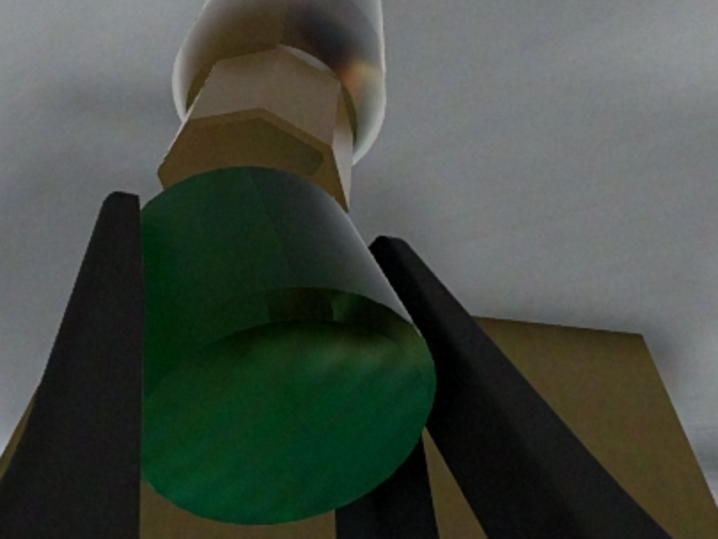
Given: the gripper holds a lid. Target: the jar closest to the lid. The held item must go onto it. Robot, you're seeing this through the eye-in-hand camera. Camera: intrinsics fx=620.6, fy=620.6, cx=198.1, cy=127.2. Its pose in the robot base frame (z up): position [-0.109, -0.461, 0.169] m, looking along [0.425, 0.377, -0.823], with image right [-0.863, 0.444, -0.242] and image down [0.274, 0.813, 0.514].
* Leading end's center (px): [237, 273]
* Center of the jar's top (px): [249, 192]
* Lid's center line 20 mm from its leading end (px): [274, 405]
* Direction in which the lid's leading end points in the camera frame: [-0.12, -0.44, 0.89]
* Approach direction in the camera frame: [0.24, -0.51, 0.82]
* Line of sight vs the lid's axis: 41 degrees
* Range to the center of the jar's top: 8.6 cm
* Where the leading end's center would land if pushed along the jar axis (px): [252, 218]
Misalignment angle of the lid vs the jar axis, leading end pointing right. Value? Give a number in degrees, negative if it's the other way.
-20
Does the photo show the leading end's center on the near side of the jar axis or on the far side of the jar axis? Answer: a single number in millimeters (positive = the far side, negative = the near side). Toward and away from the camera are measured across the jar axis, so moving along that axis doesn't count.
4.4
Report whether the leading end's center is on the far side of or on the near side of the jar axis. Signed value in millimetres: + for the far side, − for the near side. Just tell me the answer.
4.4
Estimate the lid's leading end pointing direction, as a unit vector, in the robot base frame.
[0.37, -0.07, -0.93]
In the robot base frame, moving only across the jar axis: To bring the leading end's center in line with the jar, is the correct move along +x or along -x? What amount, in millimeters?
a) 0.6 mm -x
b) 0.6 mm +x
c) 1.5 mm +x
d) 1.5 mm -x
d
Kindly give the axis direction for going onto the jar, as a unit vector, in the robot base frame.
[0.00, 0.00, -1.00]
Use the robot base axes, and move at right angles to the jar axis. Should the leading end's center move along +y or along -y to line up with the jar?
-y
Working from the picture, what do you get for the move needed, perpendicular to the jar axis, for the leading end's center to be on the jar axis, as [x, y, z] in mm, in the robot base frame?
[-1.5, -4.3, 0.0]
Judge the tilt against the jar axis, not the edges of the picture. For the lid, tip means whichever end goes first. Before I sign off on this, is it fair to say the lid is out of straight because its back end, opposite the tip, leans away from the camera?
No
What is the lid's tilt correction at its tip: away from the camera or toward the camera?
The tip needs 10° toward the camera.
